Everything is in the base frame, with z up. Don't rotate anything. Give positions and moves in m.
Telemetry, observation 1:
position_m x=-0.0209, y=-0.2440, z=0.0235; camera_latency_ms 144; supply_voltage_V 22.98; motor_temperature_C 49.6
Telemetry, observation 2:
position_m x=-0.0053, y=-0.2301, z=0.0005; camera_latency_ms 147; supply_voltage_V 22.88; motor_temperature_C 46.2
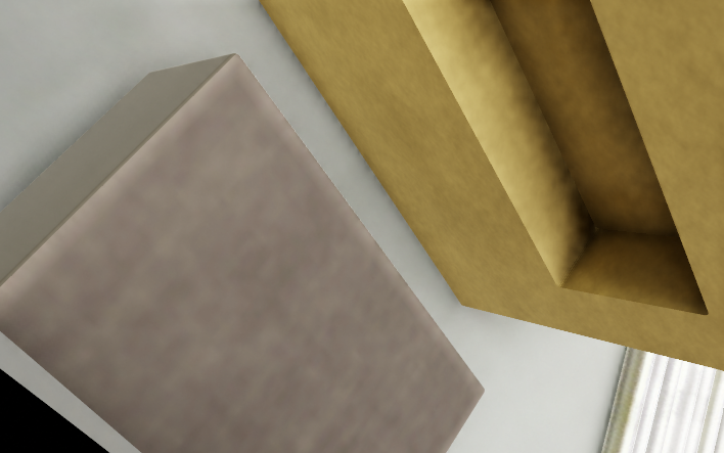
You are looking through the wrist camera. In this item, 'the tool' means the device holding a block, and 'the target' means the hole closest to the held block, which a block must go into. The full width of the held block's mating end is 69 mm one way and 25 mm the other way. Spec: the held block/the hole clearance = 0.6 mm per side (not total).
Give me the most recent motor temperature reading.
46.2 C
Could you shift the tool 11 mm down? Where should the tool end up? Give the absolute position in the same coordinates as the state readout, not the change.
x=-0.0053, y=-0.2301, z=-0.0105
